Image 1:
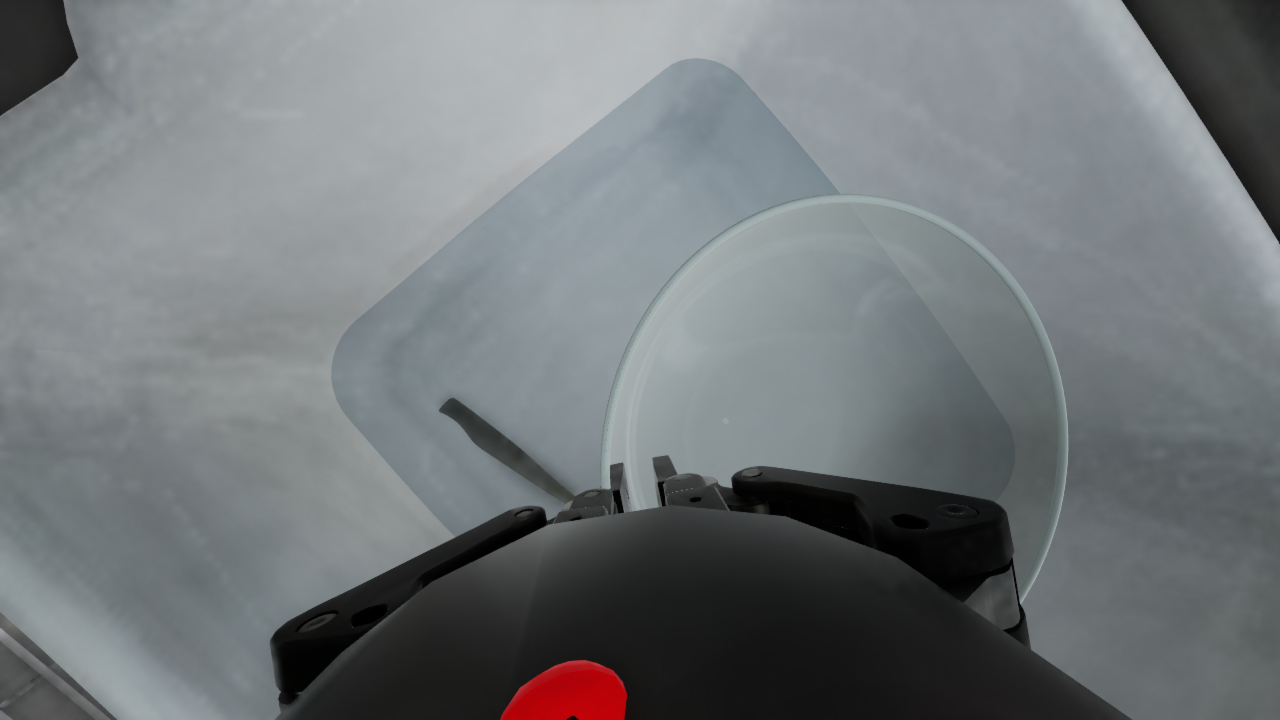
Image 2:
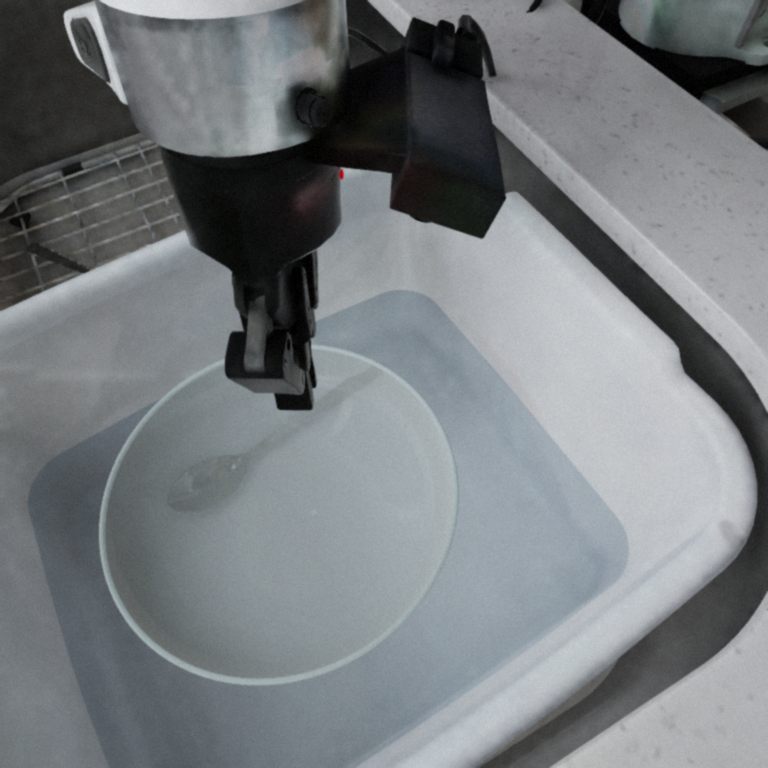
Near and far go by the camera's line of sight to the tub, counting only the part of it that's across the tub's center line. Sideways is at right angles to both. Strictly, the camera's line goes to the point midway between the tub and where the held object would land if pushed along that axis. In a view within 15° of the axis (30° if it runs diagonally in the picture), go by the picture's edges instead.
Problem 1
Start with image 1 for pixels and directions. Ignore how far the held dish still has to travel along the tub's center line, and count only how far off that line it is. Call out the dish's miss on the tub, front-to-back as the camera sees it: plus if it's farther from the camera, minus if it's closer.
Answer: +16.1 mm

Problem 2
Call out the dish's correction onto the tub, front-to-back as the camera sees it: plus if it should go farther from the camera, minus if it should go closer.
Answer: -16.1 mm

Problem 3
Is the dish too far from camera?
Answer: Yes
